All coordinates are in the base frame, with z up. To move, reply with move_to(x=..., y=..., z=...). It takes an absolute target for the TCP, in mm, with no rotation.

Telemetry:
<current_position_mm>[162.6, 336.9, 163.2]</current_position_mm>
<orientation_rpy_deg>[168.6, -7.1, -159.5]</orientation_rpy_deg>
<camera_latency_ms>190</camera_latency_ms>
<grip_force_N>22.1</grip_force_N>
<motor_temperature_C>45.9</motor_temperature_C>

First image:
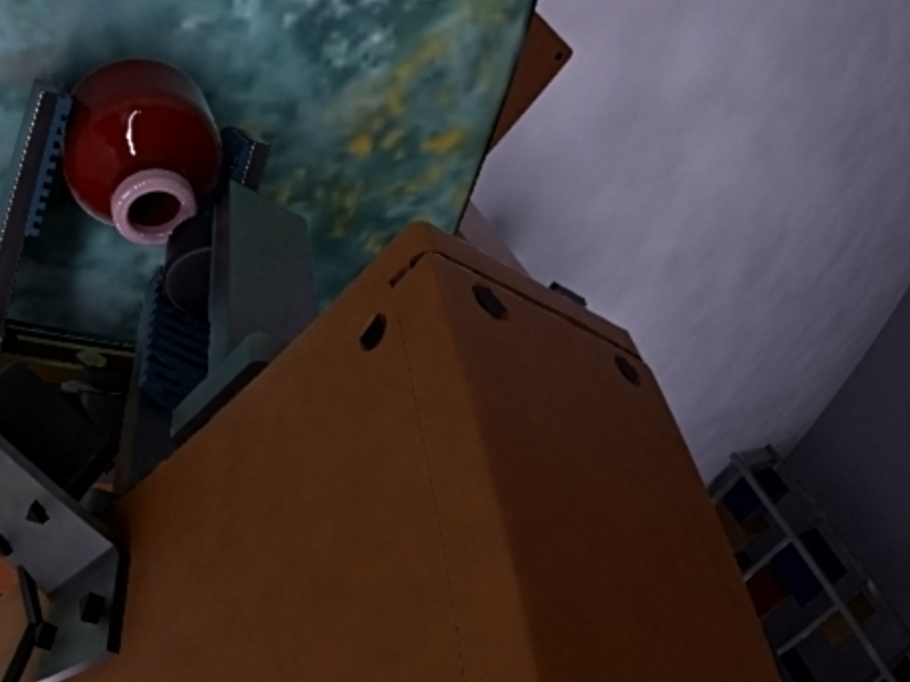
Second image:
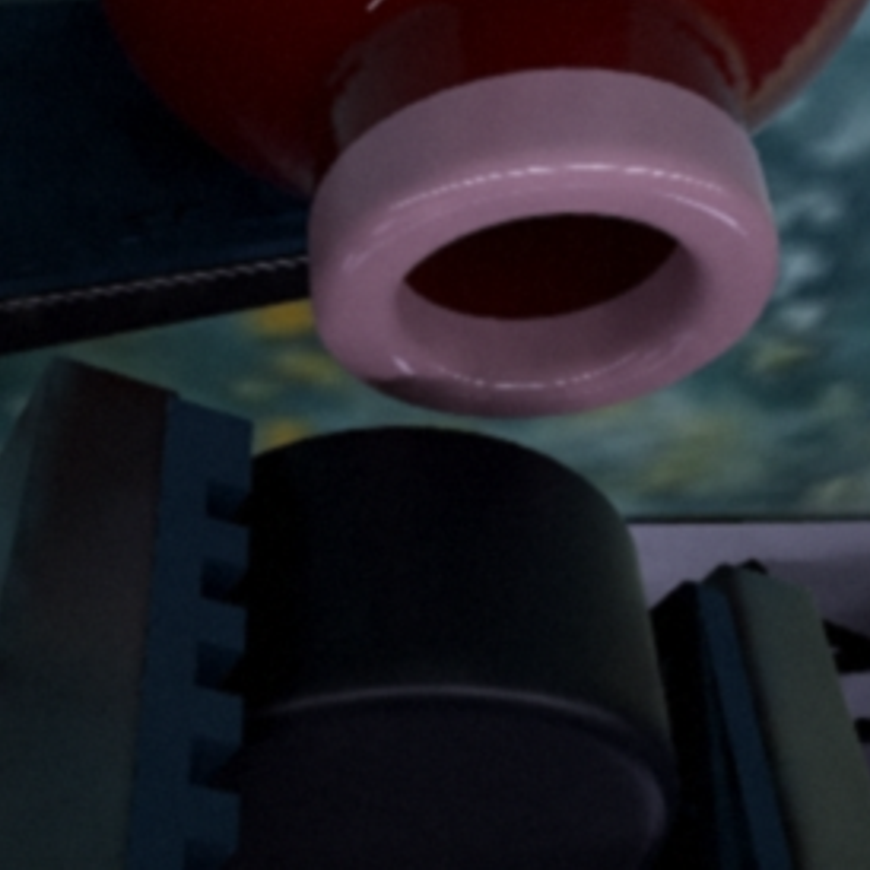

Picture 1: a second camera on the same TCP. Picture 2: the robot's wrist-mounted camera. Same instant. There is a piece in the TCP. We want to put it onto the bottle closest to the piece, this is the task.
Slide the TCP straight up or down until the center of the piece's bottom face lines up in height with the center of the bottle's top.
move_to(x=162.6, y=336.9, z=155.7)
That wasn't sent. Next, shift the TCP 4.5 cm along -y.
move_to(x=162.6, y=291.9, z=163.2)
